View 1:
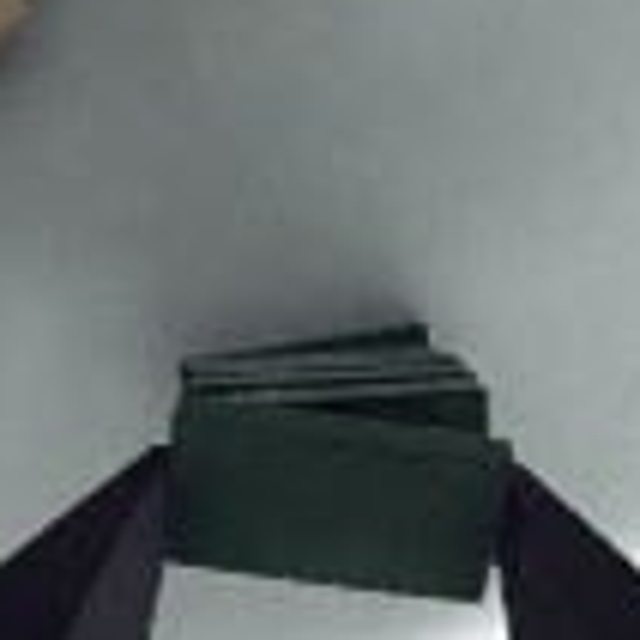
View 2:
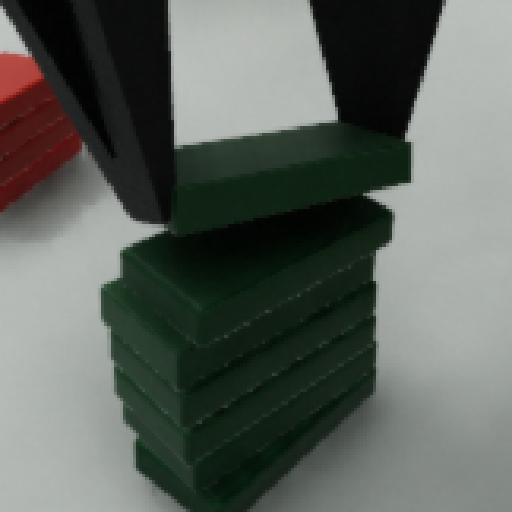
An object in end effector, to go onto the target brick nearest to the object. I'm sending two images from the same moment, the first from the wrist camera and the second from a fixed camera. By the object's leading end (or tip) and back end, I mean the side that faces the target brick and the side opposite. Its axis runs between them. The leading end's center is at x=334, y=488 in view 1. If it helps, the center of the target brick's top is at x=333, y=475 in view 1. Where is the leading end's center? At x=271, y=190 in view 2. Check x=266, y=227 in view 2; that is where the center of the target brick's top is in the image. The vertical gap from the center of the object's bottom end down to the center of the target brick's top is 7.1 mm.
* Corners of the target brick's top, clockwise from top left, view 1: x=169, y=407, x=485, y=386, x=488, y=538, x=183, y=561
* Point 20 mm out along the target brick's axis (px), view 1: x=347, y=525
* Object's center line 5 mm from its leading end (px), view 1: x=333, y=508
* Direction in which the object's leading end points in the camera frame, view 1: [-0.06, -0.36, 0.93]
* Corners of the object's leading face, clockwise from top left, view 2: x=120, y=198, x=340, y=156, x=413, y=183, x=177, y=237
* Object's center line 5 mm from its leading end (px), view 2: x=270, y=161
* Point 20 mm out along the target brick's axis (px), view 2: x=270, y=118
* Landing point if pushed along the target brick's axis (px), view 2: x=269, y=227
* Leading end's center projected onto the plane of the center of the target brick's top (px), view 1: x=329, y=472
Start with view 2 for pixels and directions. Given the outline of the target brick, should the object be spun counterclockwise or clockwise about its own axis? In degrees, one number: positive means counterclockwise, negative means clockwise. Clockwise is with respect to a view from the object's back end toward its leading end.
11
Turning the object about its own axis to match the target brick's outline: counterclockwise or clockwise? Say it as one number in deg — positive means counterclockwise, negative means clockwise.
11
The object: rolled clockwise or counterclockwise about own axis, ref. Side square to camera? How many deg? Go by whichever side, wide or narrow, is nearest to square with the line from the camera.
Counterclockwise, 30°
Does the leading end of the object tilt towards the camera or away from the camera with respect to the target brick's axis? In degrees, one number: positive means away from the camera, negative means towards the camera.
-13
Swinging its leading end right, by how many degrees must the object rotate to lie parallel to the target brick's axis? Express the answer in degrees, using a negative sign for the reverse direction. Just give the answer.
-3
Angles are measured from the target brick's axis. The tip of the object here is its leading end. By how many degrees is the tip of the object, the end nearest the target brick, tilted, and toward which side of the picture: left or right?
3° to the right
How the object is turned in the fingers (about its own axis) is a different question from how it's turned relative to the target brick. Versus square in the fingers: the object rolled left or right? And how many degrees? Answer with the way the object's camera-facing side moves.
Left, 6°
